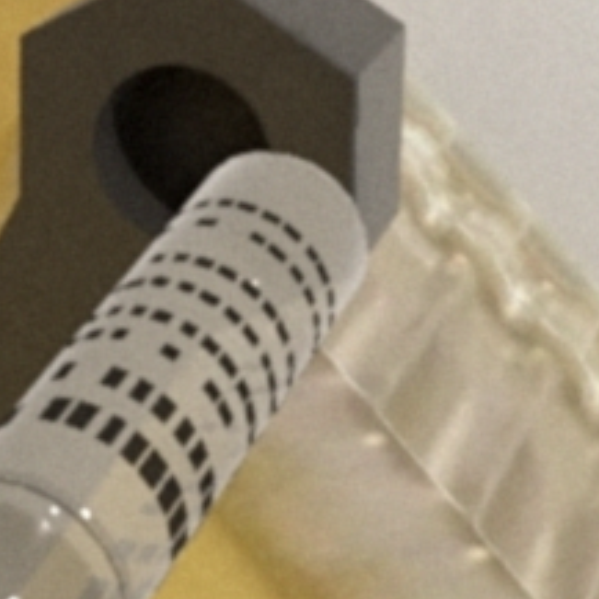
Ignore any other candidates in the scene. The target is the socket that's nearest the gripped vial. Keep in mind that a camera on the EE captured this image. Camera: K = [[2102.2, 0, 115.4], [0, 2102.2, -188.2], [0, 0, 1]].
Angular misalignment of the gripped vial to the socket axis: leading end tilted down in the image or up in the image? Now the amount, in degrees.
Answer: up, 13°
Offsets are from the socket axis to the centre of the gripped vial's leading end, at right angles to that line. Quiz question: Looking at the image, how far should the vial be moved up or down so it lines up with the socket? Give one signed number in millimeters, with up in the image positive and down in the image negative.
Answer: +2.8 mm
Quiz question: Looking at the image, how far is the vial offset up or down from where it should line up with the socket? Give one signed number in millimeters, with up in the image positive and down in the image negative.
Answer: -2.8 mm
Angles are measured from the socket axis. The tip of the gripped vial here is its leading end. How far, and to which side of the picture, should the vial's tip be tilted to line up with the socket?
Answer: 7° to the left
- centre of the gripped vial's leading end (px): [288, 225]
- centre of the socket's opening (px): [180, 156]
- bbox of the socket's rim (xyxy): [92, 64, 271, 246]
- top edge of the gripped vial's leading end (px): [282, 145]
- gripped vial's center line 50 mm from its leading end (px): [41, 553]
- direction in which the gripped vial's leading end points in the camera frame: [0.46, -0.36, 0.81]
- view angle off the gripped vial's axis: 40°
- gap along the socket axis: 7.9 mm
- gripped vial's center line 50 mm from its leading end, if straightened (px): [105, 445]
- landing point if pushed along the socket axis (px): [310, 198]
